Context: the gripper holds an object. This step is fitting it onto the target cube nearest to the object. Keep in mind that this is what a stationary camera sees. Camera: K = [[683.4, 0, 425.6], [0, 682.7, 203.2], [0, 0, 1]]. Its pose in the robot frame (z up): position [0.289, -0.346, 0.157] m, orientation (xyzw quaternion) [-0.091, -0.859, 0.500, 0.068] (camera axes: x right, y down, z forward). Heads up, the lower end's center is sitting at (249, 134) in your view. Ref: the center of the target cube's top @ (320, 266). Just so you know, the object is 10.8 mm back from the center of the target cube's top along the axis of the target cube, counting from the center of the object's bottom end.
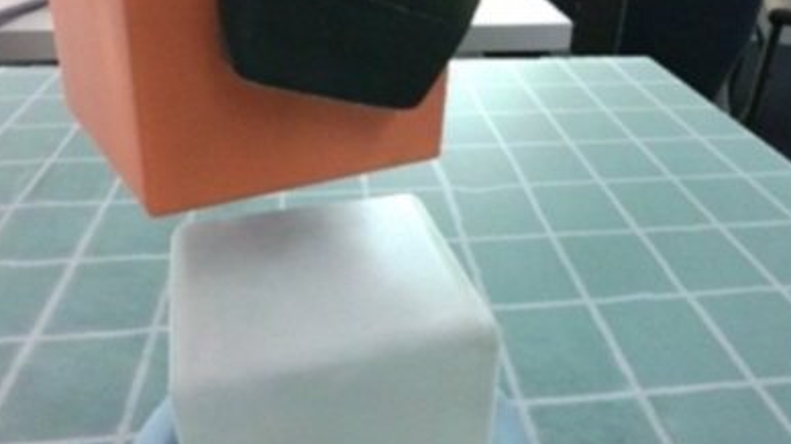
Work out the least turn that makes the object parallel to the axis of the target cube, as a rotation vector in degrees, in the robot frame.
[-2, 4, 0]

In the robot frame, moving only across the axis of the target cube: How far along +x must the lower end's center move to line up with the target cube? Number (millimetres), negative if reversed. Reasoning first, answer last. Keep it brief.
Move right ≈ 7.1 mm, along [-1.00, 0.01, 0.00]
Move to the far side ≈ -15.0 mm, along [-0.01, -1.00, 0.00]
x: 7.1 × -1.0 + -15.0 × -0.01 = -7.0 mm
Answer: -7.0

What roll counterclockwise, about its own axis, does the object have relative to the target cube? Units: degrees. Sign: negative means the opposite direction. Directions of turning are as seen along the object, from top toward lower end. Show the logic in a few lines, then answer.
Across its lower end, its midline runs from (101, 157) to (366, 116)
Matched to the target cube, that would run from (97, 139) to (383, 130)
So it's rolled about 19° counterclockwise
Answer: 19

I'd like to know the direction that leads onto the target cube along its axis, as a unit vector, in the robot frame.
[0.00, 0.00, -1.00]

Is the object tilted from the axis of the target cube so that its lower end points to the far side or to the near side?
Near side

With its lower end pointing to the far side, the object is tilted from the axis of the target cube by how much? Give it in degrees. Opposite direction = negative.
-2

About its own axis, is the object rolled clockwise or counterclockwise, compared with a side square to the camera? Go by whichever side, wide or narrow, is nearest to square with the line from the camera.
Counterclockwise

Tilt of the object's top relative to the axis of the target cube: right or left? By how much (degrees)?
Right, 4 degrees

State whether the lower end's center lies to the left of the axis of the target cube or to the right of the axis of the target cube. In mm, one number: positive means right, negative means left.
-7.1

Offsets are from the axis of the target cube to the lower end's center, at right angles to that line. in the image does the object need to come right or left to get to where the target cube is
right

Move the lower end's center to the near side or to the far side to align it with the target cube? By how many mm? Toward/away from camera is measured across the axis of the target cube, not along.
Near side, 15.0 mm

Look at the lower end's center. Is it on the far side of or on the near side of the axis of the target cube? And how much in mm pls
Far side, 15.0 mm

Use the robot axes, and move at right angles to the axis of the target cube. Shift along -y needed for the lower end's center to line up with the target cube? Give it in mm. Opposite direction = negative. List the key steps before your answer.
Move right ≈ 7.1 mm, along [-1.00, 0.01, 0.00]
Move to the far side ≈ -15.0 mm, along [-0.01, -1.00, 0.00]
y: 7.1 × 0.01 + -15.0 × -1.0 = 15.1 mm
Answer: -15.1

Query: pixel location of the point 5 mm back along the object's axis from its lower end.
(247, 96)

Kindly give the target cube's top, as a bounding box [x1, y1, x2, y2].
[169, 186, 506, 391]

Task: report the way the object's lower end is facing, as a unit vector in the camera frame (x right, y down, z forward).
[-0.08, 0.89, 0.44]

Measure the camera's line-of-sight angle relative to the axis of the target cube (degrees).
56 degrees

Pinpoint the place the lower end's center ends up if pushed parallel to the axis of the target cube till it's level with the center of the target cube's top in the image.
(257, 208)

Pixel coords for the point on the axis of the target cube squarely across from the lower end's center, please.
(315, 184)

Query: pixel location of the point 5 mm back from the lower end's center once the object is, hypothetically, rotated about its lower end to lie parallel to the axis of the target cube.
(245, 97)
